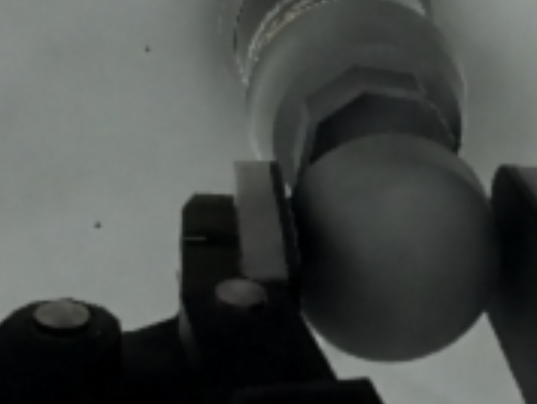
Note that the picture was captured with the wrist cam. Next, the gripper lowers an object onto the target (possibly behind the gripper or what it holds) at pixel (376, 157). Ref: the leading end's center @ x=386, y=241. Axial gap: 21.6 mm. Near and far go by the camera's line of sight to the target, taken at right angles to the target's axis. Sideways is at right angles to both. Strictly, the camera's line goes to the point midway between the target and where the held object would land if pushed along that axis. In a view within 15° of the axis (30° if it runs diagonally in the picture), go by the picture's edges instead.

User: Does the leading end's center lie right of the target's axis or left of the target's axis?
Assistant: left

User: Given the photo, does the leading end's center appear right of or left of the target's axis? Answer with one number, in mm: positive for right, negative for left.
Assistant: -3

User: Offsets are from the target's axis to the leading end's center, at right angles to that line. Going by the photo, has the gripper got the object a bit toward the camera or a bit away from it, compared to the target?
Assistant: A bit away from the camera, 3 mm.

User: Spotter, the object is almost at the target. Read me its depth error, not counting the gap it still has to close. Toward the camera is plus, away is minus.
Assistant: -3 mm

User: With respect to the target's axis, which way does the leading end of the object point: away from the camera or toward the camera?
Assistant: away

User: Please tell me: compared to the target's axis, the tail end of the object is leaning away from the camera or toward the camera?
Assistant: toward

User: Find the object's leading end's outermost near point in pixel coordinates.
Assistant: x=350, y=141

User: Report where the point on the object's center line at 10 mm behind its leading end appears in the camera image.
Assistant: x=399, y=267

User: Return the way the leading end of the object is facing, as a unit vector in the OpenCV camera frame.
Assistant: [0.07, -0.25, 0.97]

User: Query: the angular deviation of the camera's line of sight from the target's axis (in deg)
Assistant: 25°

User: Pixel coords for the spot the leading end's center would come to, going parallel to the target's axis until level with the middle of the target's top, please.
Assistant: x=365, y=177

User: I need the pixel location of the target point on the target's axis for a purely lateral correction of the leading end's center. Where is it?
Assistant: x=399, y=219

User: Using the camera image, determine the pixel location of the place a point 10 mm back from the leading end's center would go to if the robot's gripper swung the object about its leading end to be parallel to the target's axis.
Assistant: x=397, y=276
